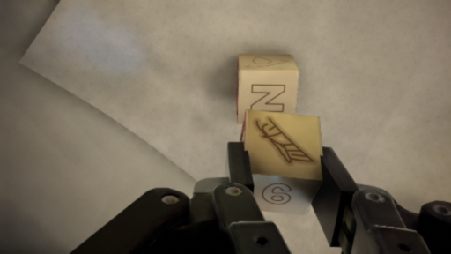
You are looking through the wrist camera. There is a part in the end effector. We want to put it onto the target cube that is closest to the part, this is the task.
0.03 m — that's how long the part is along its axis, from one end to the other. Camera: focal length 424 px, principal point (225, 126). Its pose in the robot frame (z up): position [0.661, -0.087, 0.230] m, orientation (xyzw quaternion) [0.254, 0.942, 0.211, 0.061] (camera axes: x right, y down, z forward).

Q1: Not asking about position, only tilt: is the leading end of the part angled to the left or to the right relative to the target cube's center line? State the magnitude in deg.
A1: 10° right
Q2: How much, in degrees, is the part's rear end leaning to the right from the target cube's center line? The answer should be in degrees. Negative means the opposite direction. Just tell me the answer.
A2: -10
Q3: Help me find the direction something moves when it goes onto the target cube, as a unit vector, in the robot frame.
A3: [0.00, 0.00, -1.00]
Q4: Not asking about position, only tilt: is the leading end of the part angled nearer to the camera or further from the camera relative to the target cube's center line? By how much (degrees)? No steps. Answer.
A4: 26° nearer
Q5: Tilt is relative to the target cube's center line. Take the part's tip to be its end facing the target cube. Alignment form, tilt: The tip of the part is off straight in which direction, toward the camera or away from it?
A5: The tip is off straight by 26° toward the camera.
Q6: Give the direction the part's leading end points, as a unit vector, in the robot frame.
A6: [-0.28, -0.38, -0.88]
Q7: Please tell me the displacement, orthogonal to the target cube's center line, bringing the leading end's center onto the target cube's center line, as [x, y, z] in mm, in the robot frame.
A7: [-0.5, -2.3, 0.0]
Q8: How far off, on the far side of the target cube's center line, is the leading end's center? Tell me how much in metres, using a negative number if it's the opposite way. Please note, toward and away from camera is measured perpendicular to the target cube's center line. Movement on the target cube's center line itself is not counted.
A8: 0.0024
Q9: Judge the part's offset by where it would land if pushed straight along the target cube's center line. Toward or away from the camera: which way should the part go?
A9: Toward the camera
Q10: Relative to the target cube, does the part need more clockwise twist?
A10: No.
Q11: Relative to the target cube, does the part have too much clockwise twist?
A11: Yes.
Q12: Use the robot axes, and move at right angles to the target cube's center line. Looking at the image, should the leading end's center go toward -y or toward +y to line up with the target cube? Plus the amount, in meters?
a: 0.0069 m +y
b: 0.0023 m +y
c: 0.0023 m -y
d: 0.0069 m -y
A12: c
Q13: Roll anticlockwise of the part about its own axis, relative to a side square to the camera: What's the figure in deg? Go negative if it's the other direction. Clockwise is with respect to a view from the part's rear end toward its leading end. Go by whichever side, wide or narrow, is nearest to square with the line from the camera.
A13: -11
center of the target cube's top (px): (267, 98)
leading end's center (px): (276, 133)
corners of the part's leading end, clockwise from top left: (245, 108), (319, 115), (302, 155), (237, 149)
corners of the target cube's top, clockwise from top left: (238, 69), (300, 70), (294, 125), (237, 124)
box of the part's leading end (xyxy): [237, 108, 319, 155]
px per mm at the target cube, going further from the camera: 1.9
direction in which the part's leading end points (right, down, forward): [0.06, -0.80, 0.60]
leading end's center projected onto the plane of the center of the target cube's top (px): (268, 102)
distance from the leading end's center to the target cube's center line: 0.0024 m
